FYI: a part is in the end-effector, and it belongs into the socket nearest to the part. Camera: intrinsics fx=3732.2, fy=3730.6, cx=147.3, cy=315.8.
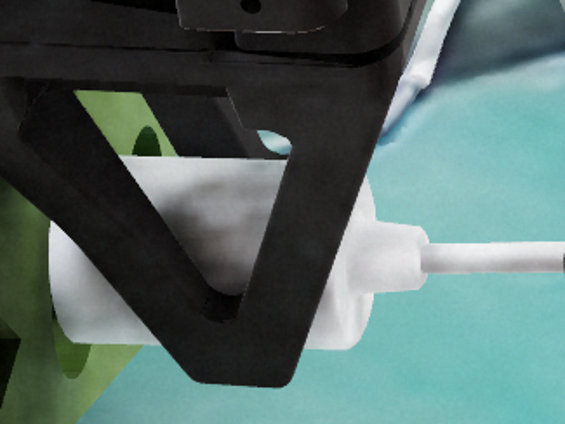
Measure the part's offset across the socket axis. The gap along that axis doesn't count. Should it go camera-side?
No.
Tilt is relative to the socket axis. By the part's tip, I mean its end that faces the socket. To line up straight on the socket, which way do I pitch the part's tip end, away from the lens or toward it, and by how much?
Toward the lens, 4°
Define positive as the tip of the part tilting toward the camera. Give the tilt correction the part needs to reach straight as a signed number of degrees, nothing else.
4
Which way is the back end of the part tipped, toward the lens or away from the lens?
Toward the lens
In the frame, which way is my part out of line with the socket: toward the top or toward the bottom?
top
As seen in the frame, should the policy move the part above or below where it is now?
Below
